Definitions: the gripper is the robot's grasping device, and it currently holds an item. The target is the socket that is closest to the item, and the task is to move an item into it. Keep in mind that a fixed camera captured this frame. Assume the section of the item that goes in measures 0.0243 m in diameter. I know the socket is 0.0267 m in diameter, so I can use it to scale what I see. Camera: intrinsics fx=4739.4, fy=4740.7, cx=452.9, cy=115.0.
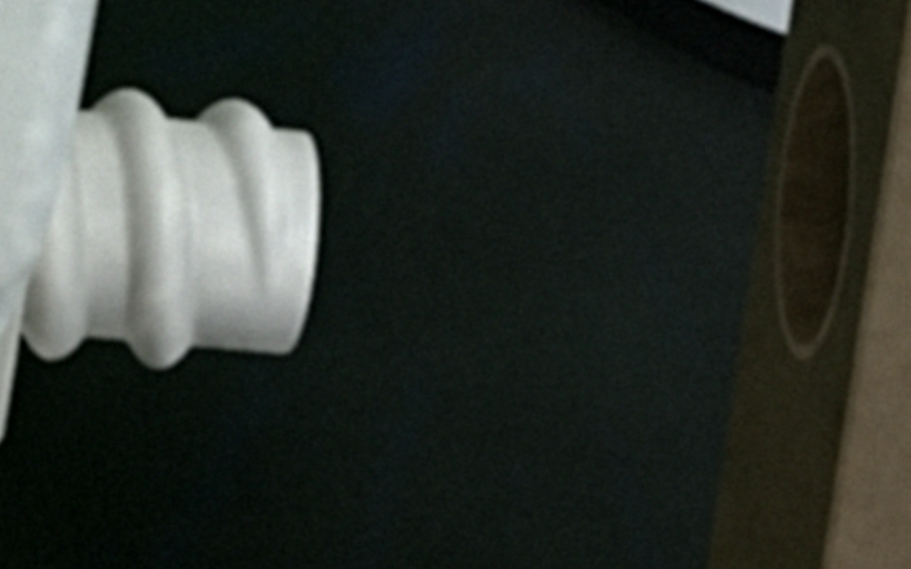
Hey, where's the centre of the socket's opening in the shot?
(813, 201)

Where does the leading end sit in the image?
(296, 242)

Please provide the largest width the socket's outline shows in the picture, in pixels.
291

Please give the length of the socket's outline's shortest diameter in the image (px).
69

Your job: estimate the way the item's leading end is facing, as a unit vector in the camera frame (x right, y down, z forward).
[0.97, 0.09, 0.21]

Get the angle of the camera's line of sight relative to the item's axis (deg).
79.6

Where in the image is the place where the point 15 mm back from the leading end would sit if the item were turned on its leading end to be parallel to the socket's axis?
(129, 229)

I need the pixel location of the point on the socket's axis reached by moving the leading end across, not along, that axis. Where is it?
(299, 159)

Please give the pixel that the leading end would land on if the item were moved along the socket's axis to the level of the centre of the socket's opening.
(815, 284)

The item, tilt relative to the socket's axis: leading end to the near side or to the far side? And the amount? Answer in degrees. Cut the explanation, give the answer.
2.9° to the far side

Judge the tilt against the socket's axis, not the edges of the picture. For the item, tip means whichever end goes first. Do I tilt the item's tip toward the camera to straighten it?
Yes.

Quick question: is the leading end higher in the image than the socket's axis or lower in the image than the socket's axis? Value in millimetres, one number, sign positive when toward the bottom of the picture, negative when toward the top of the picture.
8

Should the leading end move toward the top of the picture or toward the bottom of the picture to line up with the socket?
up

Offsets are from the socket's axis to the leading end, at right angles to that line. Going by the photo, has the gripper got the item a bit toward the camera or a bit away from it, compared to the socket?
A bit toward the camera, 3 mm.

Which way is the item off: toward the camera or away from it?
Toward the camera, 3 mm.
